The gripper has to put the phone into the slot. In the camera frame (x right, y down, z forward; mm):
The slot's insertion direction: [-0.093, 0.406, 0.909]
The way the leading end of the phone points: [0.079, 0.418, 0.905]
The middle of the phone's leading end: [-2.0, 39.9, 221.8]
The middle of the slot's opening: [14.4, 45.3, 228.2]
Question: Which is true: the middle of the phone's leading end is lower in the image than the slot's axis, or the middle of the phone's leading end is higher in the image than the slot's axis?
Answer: Higher
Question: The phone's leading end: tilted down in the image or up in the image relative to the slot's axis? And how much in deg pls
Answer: Down, 1 degree
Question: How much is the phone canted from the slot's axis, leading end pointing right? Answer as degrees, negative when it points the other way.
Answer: 10
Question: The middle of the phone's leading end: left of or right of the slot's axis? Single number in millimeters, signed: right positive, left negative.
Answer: -17
